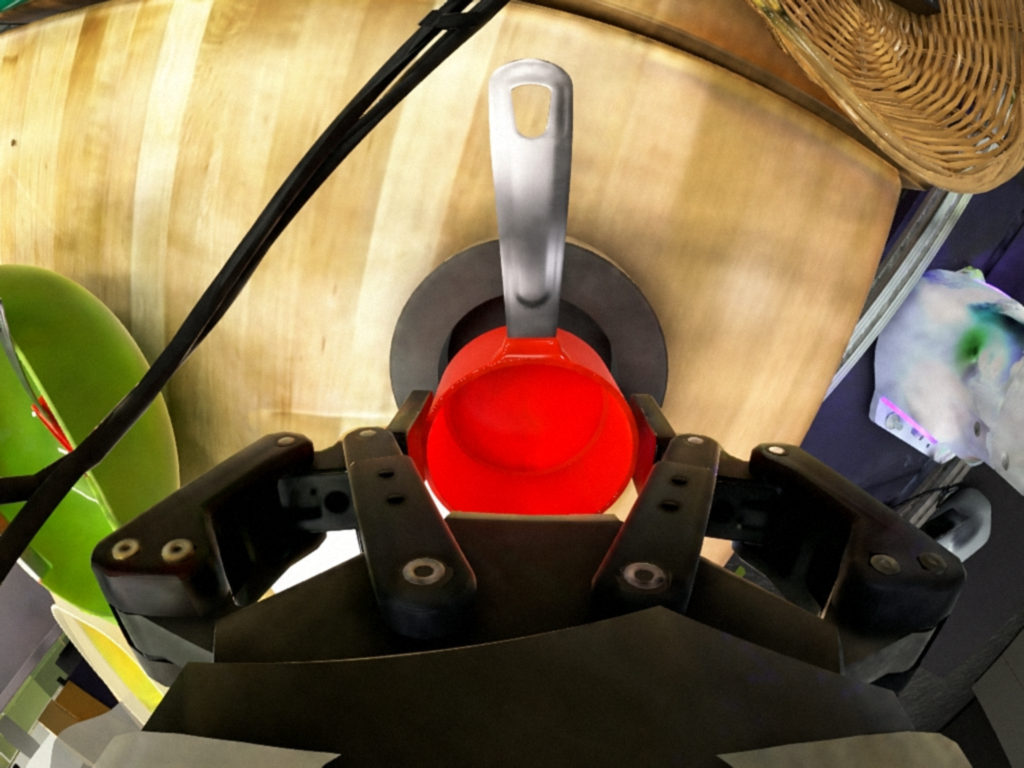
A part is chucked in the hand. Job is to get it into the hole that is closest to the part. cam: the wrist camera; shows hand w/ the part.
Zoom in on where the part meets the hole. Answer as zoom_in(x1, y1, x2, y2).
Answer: zoom_in(360, 190, 670, 500)
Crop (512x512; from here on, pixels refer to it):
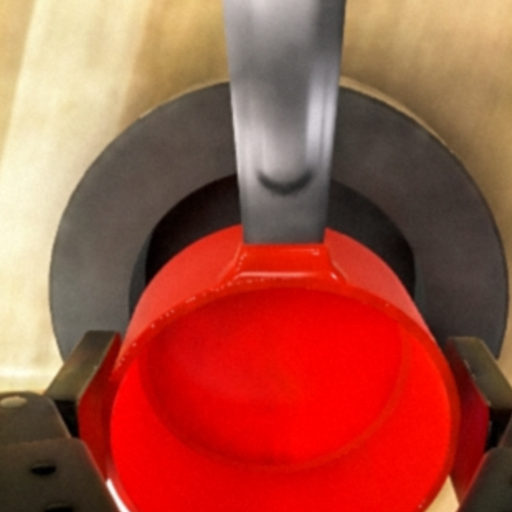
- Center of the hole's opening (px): x=276, y=316
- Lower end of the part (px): x=274, y=357
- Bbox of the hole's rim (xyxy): [129, 168, 425, 442]
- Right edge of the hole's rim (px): x=424, y=330
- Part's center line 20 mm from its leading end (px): x=279, y=409
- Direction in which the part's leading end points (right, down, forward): [-0.01, -0.43, 0.90]
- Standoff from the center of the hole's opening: 11.2 mm
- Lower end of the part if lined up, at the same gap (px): x=274, y=338
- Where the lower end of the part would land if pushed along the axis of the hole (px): x=276, y=334
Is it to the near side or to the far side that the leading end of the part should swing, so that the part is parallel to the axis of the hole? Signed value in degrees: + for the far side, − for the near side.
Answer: 1
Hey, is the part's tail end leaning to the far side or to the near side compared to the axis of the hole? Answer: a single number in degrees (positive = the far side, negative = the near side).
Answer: 1
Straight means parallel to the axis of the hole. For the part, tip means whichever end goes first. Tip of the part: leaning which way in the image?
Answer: Left
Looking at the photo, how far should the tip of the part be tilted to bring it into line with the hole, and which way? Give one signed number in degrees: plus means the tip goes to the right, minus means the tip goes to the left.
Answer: 5°
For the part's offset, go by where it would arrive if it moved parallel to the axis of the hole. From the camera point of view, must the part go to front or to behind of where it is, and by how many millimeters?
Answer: To front, 4.3 mm
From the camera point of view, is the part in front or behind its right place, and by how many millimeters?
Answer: Behind, 4.3 mm
